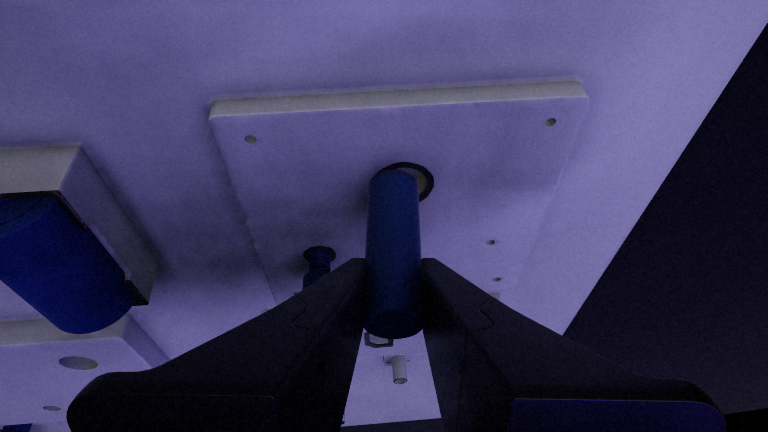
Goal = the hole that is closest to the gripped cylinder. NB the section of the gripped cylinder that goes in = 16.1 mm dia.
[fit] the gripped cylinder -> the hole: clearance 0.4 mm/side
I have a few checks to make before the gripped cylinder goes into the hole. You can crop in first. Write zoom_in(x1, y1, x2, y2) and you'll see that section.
zoom_in(230, 60, 500, 330)
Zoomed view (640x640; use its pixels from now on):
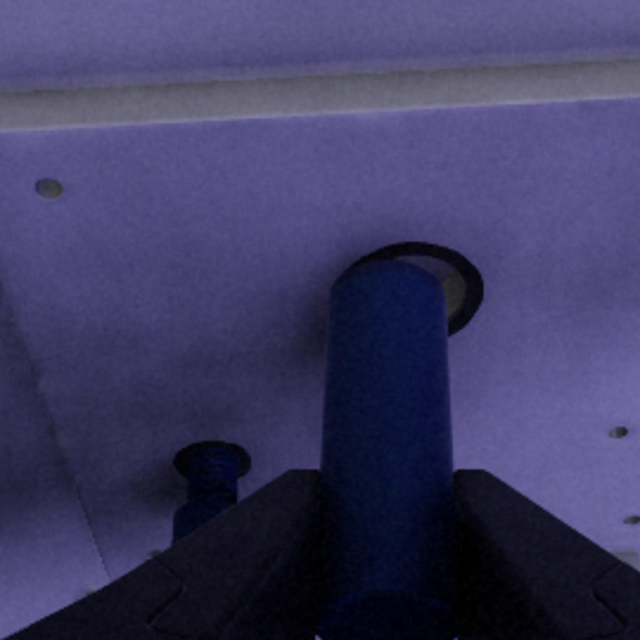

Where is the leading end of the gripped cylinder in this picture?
[386, 299]

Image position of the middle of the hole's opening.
[407, 298]

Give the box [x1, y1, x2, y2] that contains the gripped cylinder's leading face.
[328, 257, 445, 338]

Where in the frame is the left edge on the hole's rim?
[347, 306]

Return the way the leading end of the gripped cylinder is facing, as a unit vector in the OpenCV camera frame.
[0.02, -0.76, 0.65]

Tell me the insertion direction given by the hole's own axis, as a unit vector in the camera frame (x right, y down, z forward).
[-0.08, -0.77, 0.63]

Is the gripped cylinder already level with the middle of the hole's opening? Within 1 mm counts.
no

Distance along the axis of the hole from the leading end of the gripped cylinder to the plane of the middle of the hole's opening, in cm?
0.47 cm

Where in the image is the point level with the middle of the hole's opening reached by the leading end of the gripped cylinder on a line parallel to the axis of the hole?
[383, 274]

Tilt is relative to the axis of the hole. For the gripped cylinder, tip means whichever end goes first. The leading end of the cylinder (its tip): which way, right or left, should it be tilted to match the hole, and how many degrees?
Left, 5°

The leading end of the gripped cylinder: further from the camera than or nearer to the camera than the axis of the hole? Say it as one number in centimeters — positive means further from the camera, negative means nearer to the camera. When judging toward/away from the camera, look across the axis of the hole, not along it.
-0.54

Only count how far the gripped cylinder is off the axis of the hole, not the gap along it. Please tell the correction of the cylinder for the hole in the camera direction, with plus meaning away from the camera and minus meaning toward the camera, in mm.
+5.4 mm

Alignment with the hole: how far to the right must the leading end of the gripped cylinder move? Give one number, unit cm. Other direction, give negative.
0.28

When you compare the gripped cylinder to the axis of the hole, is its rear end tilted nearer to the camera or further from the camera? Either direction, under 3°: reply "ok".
ok

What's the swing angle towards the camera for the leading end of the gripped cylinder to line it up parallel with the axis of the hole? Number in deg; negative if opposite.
1

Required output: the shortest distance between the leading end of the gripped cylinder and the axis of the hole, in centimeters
0.61
